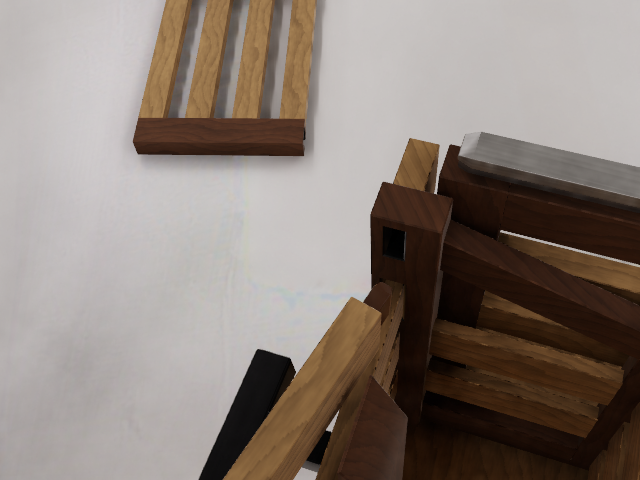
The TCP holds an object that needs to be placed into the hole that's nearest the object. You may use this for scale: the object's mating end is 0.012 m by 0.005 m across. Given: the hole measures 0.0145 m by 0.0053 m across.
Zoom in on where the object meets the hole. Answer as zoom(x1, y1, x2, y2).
zoom(220, 110, 550, 440)
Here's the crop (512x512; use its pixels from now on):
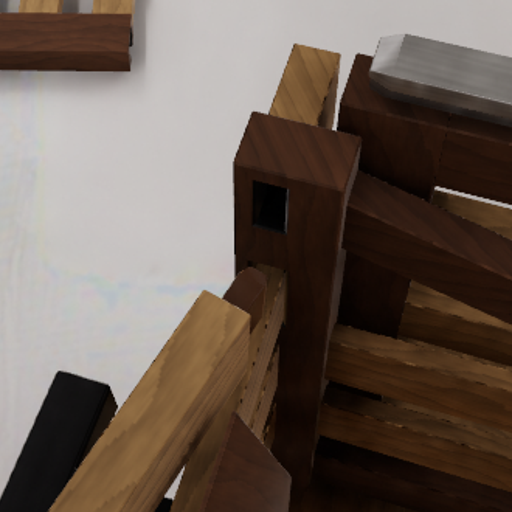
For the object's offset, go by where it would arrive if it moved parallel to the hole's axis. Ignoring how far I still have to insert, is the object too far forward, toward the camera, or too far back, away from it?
It's too far forward.
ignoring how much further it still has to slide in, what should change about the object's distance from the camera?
make it farther
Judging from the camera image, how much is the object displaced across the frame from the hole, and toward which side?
2 mm toward the right
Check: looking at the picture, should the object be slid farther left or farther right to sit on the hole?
Farther left
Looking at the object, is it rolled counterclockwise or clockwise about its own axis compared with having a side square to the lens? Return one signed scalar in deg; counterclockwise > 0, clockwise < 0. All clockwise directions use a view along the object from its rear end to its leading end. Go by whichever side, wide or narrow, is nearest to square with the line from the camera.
13
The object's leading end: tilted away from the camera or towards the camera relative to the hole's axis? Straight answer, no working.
towards
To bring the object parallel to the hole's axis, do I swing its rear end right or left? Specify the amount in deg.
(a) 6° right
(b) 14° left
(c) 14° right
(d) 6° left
c
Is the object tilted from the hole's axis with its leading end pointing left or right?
right
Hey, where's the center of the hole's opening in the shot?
(270, 208)
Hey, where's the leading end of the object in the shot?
(257, 284)
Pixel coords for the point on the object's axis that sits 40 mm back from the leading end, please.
(128, 475)
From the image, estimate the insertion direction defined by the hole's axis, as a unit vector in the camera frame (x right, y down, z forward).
[0.33, -0.81, 0.49]
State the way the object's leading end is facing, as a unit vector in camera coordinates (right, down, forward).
[0.55, -0.73, 0.42]
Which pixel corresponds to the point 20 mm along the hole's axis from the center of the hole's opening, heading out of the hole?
(236, 302)
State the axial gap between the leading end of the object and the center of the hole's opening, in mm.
16 mm
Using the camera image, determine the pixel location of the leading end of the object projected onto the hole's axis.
(243, 285)
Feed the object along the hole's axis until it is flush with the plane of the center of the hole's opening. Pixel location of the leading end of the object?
(284, 206)
